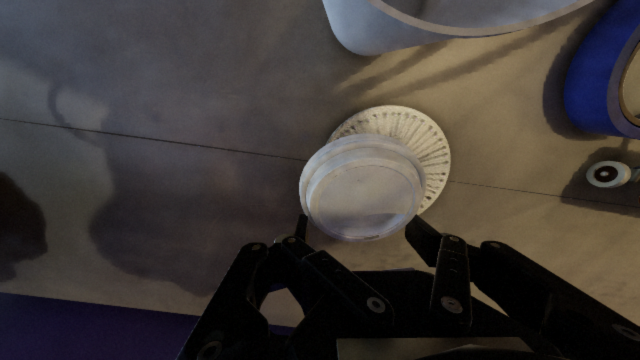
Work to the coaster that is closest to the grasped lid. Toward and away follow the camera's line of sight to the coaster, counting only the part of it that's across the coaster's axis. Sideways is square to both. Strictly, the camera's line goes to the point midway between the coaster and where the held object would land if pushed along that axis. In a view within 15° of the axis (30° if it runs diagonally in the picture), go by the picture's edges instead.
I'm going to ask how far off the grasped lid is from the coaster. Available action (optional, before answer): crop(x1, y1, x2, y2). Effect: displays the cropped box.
crop(190, 0, 510, 320)
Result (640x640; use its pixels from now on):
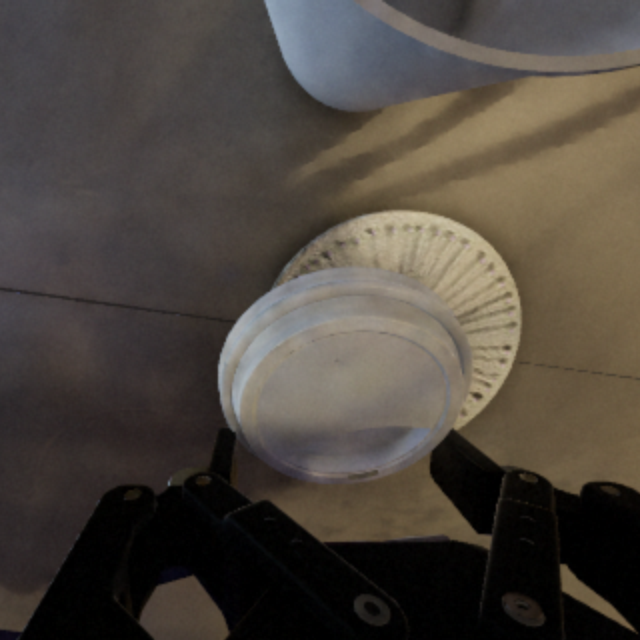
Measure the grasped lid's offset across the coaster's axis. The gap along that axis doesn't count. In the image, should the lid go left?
No
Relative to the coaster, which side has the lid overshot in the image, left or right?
Left
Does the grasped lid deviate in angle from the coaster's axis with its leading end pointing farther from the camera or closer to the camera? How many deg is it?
Closer, 12°
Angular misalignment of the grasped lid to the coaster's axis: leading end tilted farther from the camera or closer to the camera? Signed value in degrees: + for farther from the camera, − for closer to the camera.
-12
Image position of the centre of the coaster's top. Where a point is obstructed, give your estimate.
(386, 349)
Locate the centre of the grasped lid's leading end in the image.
(339, 381)
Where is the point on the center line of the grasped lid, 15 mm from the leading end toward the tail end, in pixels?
(346, 408)
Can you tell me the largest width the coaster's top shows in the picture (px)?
273 px
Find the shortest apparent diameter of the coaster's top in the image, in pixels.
236 px
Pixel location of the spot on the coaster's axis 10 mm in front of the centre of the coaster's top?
(393, 358)
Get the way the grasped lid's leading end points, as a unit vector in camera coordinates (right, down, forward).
[0.00, -0.58, 0.82]
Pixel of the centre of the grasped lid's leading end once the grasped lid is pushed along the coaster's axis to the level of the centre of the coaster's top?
(333, 365)
